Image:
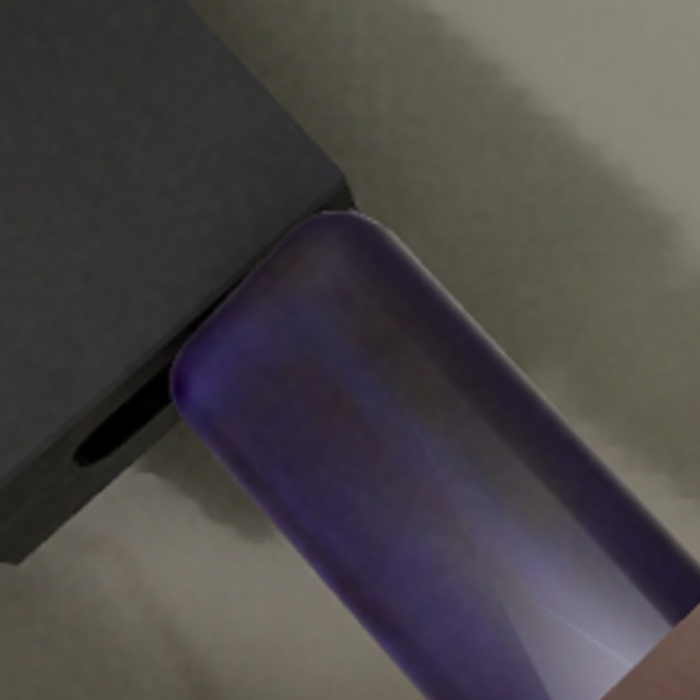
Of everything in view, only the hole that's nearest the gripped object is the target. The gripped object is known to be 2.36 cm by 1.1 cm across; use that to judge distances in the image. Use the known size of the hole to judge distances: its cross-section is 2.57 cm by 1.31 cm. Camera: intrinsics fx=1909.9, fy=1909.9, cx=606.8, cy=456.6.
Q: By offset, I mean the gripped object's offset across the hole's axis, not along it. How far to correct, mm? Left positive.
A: 9.2 mm
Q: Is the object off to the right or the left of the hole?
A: It's off to the right.
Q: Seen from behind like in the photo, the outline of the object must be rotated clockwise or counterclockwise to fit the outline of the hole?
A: clockwise
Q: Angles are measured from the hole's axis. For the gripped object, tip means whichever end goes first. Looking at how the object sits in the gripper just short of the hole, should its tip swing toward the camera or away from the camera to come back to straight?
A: Its tip should swing 11° toward the camera.
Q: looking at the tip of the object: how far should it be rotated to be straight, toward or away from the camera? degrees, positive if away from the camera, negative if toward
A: -11°
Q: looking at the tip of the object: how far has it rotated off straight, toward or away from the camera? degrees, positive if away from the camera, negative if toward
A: +11°
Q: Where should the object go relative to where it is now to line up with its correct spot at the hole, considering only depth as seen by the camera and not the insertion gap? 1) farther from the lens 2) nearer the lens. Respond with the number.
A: 1
